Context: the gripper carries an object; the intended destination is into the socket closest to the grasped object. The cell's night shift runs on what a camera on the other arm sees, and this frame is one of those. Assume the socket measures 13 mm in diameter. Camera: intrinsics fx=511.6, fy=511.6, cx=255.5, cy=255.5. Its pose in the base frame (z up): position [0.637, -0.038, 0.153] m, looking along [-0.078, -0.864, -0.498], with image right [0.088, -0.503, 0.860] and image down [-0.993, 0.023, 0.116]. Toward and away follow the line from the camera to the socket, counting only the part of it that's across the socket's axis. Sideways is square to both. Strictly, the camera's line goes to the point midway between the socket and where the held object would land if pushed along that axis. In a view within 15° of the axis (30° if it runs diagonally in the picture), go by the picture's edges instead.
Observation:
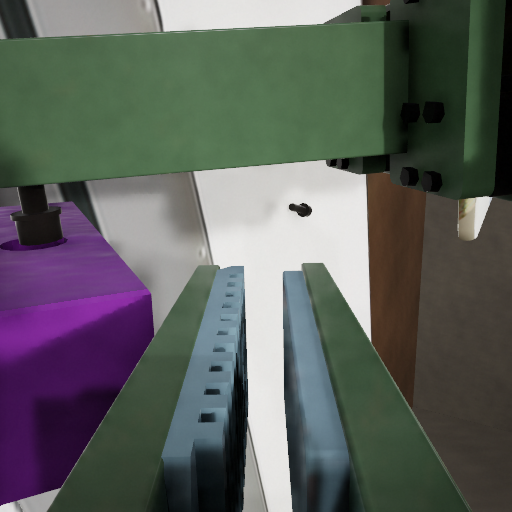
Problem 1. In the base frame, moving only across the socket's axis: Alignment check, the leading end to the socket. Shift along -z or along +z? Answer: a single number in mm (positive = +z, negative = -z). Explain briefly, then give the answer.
Move right ≈ -1.5 mm, along [0.17, -0.80, 0.58]
Move farther from the camera ≈ 0.4 mm, along [0.12, -0.57, -0.81]
z: -1.5 × 0.58 + 0.4 × -0.81 = -1.2 mm
Final answer: -1.2

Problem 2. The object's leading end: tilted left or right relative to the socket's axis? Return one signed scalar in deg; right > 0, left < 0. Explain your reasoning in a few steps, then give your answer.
Leading end at [41, 240]
10 mm back along its center line: [31, 191]
If it were straight, that would be at [35, 190]
The difference has a component of 3.9 px left
At about 5.49 px/mm, that's 3.9 / 5.49 = 0.7 mm
Its tail end leans asin(0.7 / 10) = 4° that way, so its leading end points right
Final answer: 4

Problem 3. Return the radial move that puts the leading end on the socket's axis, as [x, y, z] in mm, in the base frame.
[-0.2, 1.0, -1.2]

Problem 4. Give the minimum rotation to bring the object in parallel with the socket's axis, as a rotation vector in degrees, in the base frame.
[1, -3, -3]

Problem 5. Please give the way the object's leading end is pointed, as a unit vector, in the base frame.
[-0.96, -0.26, 0.05]
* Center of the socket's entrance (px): [34, 243]
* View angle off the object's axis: 79 deg
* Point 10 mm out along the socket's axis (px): [27, 193]
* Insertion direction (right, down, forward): [0.02, 0.97, 0.25]
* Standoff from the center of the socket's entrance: 0.5 mm
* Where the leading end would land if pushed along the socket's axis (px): [42, 242]
